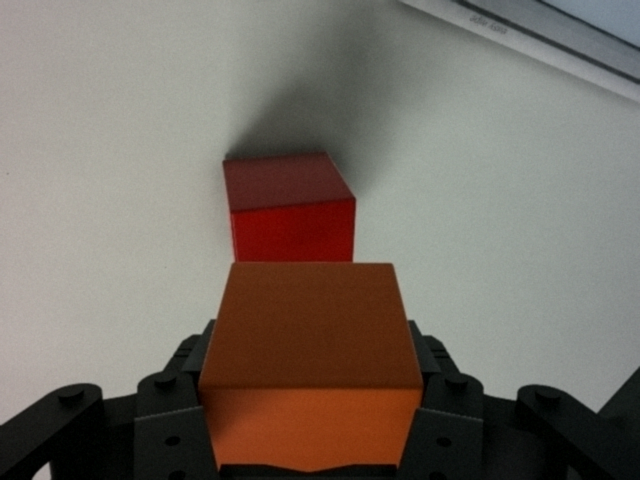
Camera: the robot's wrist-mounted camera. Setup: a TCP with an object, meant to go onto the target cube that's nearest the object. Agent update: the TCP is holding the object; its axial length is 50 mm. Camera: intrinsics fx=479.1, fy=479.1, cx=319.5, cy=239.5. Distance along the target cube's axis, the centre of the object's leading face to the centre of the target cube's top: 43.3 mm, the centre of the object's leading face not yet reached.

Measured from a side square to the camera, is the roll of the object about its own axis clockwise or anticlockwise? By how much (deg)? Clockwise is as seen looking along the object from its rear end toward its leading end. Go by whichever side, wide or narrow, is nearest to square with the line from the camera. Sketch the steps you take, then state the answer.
Across its leading end, its midline runs from [237, 322] to [387, 323]
Square to the camera, that would run from [237, 322] to [387, 323]
So it's rolled about 0°
Answer: 0 degrees
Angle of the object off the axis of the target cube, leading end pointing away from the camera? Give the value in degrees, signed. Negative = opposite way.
+5
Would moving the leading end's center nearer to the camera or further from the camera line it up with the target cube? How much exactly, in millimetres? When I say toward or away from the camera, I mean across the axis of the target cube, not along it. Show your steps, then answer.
Leading end at [312, 322], target cube at [296, 257]
Gap along the axis ≈ 43.3 mm
Pushed straight on, it lands at [289, 251]
Its miss has a component of 8.4 px nearer to the camera
Scale that way ≈ 1.97 px/mm
Offset = 8.4 / 1.97 = 4.3 mm
Answer: 4.3 mm further
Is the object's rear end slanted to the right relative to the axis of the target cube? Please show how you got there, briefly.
Leading end at [312, 322]
50 mm back along its center line: [311, 457]
If it were straight, that would be at [355, 458]
The difference has a component of 41.9 px to the left
At about 4.07 px/mm, that's 41.9 / 4.07 = 10.3 mm
Its rear end leans asin(10.3 / 50) = 12° that way, so its leading end points to the right
Answer: No
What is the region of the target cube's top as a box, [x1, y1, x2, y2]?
[229, 198, 357, 312]
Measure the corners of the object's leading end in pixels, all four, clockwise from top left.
[231, 260], [393, 260], [381, 376], [243, 376]
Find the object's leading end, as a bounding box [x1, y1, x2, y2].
[231, 260, 393, 376]
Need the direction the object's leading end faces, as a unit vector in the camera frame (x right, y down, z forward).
[-0.01, -0.51, 0.86]
